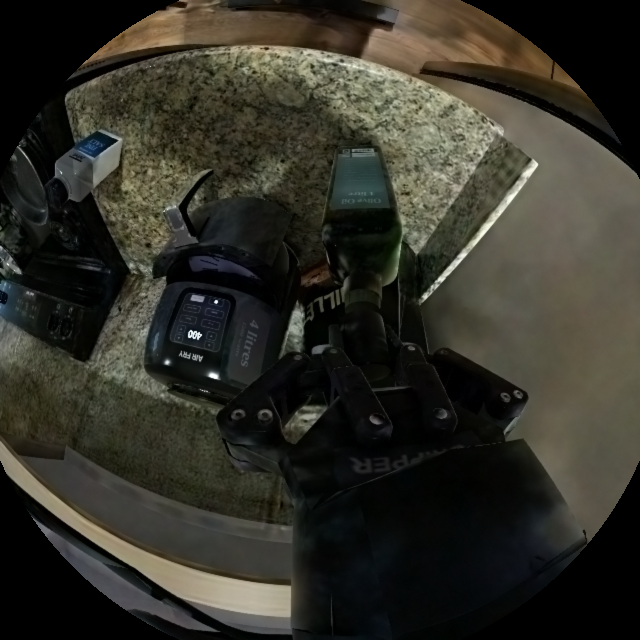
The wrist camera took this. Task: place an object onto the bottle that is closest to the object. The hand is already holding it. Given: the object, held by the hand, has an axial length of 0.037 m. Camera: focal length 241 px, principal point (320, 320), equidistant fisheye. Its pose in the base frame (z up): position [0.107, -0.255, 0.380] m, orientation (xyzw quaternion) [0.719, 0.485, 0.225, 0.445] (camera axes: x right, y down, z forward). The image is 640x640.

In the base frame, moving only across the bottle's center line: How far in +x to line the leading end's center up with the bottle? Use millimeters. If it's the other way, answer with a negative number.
13.1

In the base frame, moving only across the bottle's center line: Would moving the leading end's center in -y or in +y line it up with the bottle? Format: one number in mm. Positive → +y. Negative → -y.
-2.9

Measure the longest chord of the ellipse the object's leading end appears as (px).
45 px

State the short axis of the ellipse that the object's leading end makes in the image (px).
25 px

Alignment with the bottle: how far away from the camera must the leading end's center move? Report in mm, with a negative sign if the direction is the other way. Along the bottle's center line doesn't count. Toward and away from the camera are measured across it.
13.4

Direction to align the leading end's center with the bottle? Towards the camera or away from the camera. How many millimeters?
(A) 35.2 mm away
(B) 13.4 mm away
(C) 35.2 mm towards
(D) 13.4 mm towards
B

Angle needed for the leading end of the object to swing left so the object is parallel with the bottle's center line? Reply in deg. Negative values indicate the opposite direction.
-8

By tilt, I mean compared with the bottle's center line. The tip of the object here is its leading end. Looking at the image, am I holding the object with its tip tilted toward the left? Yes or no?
Yes

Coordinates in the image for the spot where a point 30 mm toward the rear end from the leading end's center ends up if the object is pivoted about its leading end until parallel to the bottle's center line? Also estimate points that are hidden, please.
(359, 365)

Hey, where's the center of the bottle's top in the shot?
(362, 311)

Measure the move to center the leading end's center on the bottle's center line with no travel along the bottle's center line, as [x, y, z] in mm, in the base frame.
[13.1, -2.9, 0.0]

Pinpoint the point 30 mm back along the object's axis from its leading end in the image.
(365, 363)

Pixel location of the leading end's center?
(360, 323)

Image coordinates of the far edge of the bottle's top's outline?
(362, 320)

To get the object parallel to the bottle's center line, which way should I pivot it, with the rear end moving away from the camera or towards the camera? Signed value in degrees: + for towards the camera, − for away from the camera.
-5

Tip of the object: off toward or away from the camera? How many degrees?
Away, 5°

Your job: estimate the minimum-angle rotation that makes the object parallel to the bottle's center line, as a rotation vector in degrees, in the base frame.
[9, 2, 0]

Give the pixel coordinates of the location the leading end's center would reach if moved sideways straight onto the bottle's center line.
(362, 332)

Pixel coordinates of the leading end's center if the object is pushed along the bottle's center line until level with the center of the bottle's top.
(361, 301)

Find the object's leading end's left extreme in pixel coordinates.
(338, 325)
